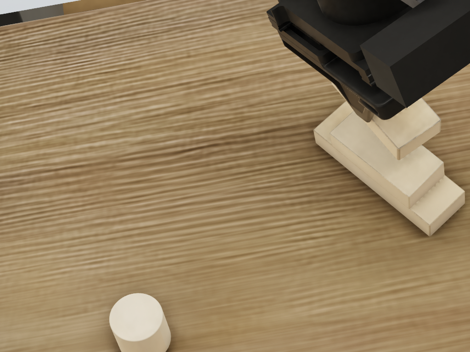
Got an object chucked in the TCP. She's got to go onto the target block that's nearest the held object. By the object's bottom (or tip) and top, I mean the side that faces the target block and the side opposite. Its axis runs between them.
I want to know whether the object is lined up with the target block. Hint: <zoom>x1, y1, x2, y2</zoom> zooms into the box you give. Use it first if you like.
<zoom>250, 40, 470, 260</zoom>
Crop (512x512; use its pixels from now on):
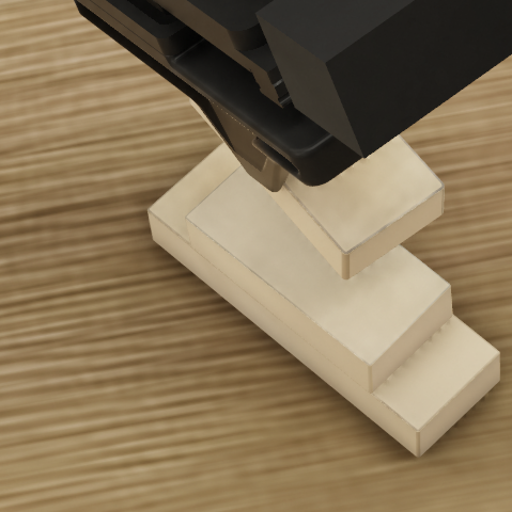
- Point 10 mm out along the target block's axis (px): (315, 230)
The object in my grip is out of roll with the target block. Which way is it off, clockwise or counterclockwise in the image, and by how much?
Clockwise, by 9°.
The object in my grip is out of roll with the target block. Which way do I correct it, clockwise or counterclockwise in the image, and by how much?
Counterclockwise, by 9°.
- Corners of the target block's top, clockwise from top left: (182, 217), (267, 138), (455, 285), (369, 367)
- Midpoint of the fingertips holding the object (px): (322, 142)
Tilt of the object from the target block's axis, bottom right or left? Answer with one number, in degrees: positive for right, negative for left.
-2
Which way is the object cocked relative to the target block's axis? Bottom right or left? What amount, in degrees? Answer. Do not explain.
Left, 2°
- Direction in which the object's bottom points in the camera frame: [0.07, 0.42, 0.90]
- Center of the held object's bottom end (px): (315, 156)
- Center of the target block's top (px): (317, 250)
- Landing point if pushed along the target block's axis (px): (320, 209)
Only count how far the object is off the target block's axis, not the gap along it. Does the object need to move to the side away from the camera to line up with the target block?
No
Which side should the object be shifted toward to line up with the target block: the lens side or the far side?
the lens side
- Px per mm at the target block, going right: 4.2
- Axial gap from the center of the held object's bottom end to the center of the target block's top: 25.1 mm
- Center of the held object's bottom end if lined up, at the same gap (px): (313, 198)
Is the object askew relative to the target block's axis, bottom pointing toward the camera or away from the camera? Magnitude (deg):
Away, 4°
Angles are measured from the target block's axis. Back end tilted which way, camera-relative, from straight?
Toward the camera.
